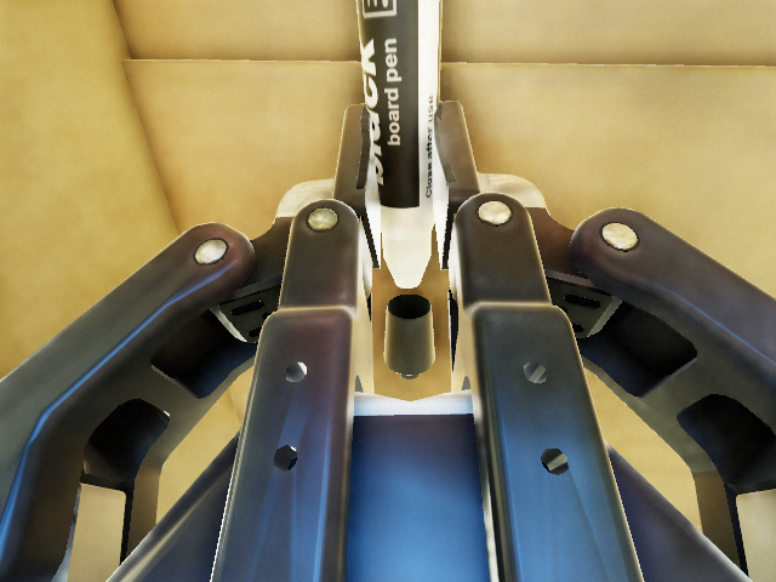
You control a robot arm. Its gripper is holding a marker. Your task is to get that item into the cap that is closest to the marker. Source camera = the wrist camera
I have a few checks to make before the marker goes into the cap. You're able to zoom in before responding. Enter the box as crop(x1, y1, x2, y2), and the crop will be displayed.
crop(310, 110, 580, 380)
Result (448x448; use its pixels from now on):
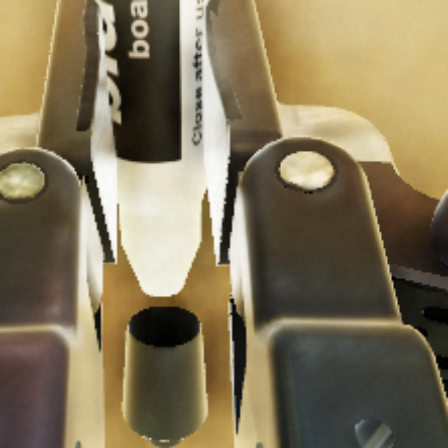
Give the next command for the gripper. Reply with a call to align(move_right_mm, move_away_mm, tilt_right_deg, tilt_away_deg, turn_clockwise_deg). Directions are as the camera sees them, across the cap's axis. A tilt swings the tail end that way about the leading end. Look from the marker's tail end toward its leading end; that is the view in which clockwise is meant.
align(0.3, 2.0, 1, 3, 0)
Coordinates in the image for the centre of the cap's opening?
(164, 326)
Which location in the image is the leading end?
(162, 284)
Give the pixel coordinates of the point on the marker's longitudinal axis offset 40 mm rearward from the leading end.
(155, 71)
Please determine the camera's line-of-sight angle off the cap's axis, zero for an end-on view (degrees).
55°
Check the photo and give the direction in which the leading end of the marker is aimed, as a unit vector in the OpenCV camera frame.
[0.06, 0.81, 0.58]
